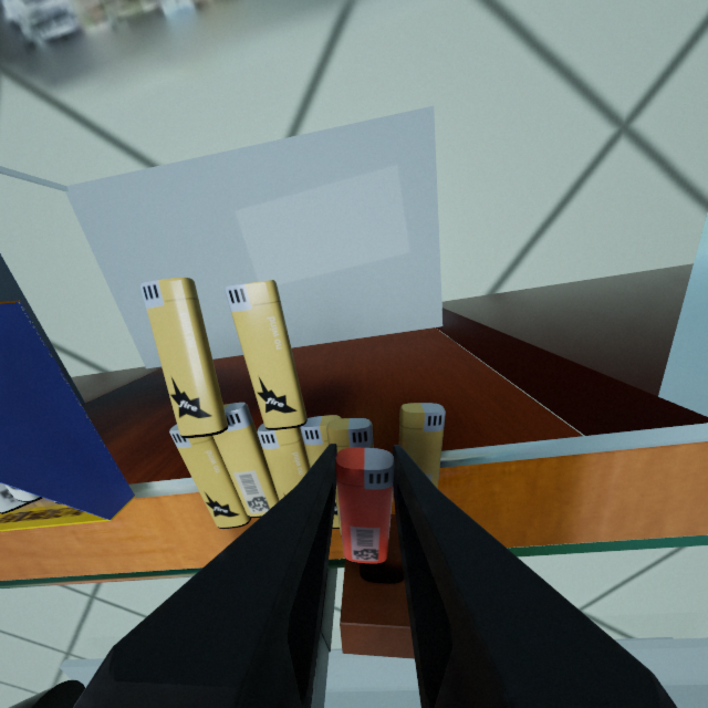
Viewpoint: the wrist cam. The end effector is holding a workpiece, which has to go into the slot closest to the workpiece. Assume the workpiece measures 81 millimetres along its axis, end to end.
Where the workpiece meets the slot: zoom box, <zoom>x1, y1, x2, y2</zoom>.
<zoom>230, 380, 500, 650</zoom>
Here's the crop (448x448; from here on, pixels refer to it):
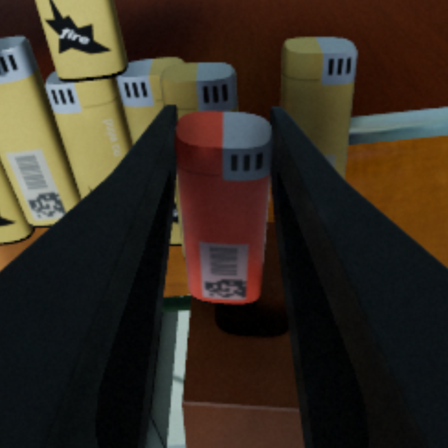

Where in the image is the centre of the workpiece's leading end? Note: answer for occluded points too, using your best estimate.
[224, 285]

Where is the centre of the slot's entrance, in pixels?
[252, 314]

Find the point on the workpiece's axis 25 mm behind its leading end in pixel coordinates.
[224, 247]

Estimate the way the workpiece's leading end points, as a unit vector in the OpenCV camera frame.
[0.03, 0.88, 0.48]

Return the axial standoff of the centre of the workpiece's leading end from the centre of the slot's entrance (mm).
10.0

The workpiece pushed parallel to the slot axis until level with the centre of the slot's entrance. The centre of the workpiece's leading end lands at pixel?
[225, 304]

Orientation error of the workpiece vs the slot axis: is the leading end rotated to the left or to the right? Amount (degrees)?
1 degree left

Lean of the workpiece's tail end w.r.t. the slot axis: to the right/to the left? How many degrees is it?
1 degree right

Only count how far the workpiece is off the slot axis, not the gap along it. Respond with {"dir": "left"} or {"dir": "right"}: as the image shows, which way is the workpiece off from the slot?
{"dir": "left"}

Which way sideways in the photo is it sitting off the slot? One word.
left

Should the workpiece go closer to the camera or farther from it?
Closer

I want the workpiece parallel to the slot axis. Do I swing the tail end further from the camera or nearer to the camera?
further

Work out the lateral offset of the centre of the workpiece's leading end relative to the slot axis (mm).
9.8
